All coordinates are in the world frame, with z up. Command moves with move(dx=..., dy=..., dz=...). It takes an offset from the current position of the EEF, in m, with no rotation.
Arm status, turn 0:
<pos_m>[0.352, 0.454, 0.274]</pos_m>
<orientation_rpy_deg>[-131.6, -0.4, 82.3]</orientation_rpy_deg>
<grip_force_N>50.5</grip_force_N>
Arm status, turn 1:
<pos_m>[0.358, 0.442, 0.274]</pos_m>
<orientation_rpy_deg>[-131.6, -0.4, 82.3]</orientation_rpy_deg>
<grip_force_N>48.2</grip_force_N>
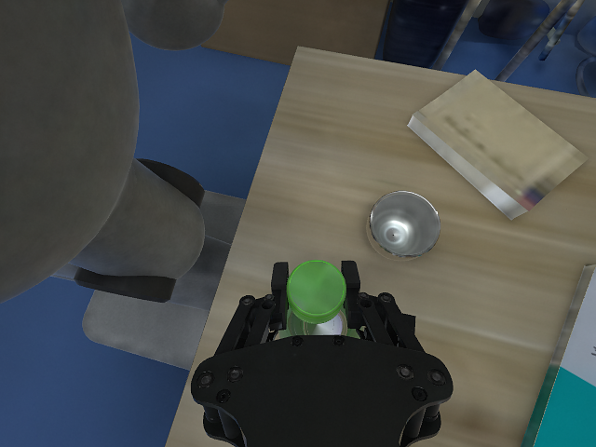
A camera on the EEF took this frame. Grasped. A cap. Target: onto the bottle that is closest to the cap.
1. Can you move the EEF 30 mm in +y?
move(dx=0.000, dy=0.030, dz=0.000)
